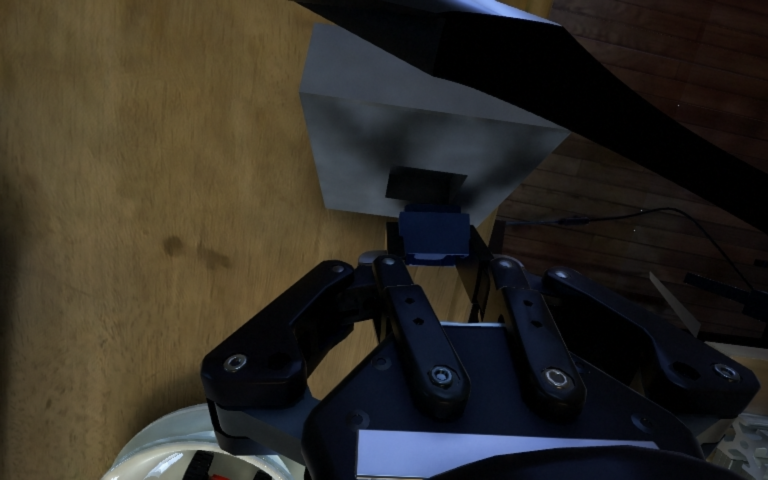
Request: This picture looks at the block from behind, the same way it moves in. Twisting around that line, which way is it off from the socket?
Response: Counterclockwise.
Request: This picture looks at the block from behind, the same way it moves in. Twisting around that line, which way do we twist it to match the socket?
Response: Clockwise.
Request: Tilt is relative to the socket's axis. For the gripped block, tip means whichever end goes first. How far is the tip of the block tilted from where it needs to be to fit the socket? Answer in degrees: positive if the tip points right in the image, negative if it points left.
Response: -4.4°
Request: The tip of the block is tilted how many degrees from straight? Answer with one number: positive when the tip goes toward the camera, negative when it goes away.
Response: +4.1°
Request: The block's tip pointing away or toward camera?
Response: toward
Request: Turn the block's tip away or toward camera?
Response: away
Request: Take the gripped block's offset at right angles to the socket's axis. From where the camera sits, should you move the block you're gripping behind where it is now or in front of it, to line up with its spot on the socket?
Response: In front
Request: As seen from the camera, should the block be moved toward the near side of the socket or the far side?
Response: near
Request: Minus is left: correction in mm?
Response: -4.2 mm
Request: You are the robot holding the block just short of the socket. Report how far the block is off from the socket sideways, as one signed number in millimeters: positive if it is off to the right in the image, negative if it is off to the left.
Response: +4.2 mm
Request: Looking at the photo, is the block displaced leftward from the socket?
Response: No
